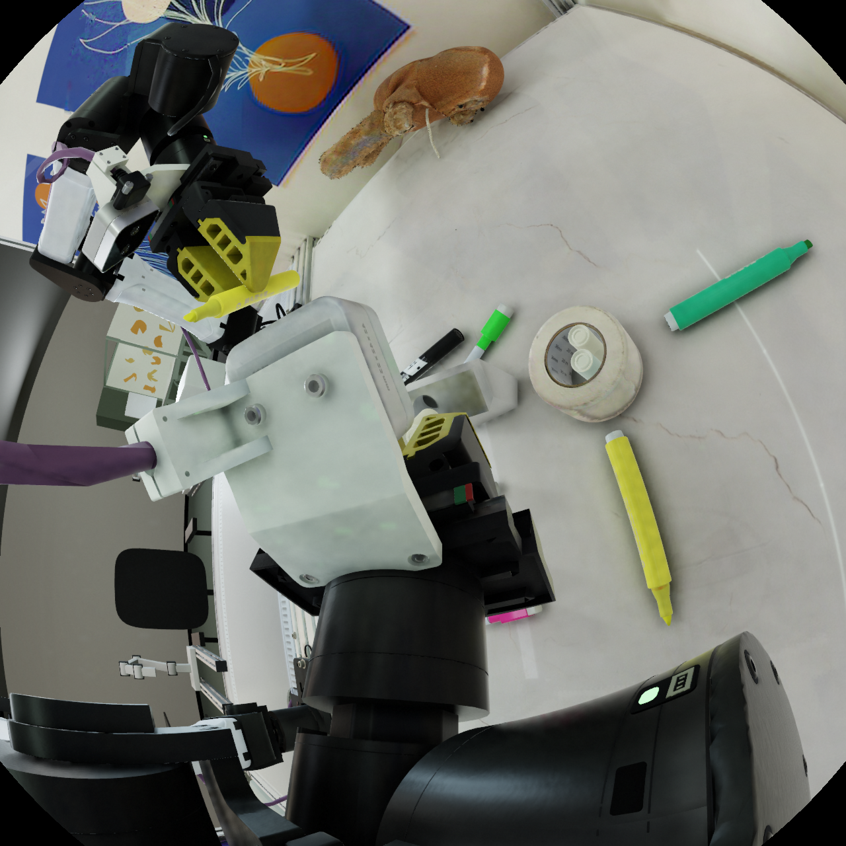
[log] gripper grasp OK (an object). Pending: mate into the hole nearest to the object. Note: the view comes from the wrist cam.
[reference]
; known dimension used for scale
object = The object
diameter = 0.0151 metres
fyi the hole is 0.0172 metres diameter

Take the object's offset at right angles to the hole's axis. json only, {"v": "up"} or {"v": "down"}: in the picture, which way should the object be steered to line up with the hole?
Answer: {"v": "up"}
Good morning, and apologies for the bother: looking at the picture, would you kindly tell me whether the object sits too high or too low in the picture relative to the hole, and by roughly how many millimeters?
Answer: Too low, by 5.2 mm
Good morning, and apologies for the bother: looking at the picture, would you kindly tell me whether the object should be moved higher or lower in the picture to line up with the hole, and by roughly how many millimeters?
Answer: Higher, by 5.2 mm
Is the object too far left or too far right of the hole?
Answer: right
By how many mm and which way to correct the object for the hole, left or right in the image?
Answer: 4.5 mm left
